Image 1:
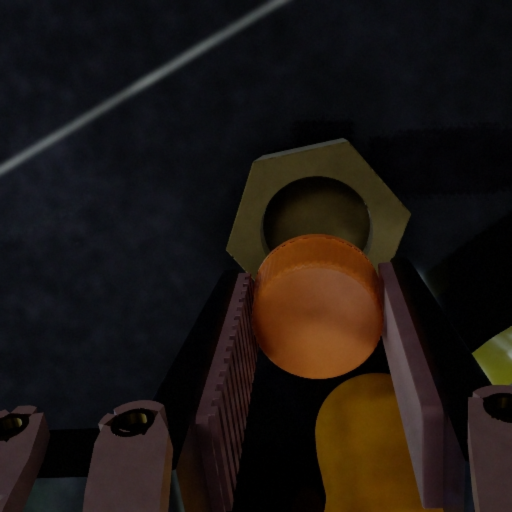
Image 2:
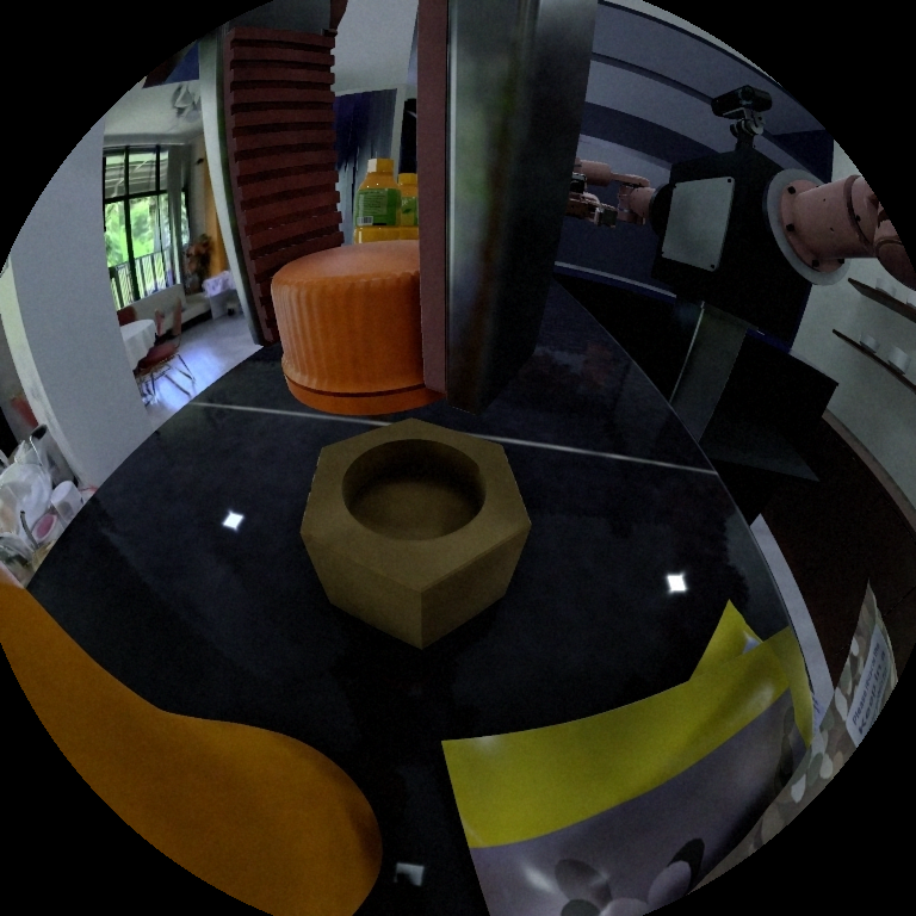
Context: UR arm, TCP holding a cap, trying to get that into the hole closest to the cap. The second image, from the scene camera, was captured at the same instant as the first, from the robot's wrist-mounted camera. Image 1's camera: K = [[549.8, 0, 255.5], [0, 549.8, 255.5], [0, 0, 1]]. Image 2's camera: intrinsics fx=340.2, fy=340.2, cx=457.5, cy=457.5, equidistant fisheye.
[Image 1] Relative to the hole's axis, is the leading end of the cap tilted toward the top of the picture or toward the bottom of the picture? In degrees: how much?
up, 6°
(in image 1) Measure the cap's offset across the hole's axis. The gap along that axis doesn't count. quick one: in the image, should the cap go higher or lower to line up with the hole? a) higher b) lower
a
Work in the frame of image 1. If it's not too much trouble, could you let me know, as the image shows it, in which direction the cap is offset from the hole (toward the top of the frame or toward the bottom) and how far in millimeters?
Toward the bottom of the frame, 9 mm
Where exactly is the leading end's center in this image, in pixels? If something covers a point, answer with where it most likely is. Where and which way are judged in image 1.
[316, 293]
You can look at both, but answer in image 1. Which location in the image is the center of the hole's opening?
[316, 232]
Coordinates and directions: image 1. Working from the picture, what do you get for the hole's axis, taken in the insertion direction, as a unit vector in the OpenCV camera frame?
[0.11, -0.24, 0.97]
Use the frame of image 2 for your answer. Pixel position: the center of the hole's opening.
[414, 481]
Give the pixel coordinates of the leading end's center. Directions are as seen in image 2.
[381, 357]
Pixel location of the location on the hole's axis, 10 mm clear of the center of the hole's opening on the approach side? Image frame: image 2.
[414, 448]
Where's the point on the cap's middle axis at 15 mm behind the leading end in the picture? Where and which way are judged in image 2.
[374, 269]
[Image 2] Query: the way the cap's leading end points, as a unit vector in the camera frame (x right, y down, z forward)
[-0.03, 0.72, 0.70]
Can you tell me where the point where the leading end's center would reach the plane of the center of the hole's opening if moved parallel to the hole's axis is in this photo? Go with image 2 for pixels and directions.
[389, 503]
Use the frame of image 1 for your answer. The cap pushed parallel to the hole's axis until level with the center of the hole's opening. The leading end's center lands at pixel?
[316, 260]
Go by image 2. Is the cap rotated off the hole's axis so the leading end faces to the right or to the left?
right
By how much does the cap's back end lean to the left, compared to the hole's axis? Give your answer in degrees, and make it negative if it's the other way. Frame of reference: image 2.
+4
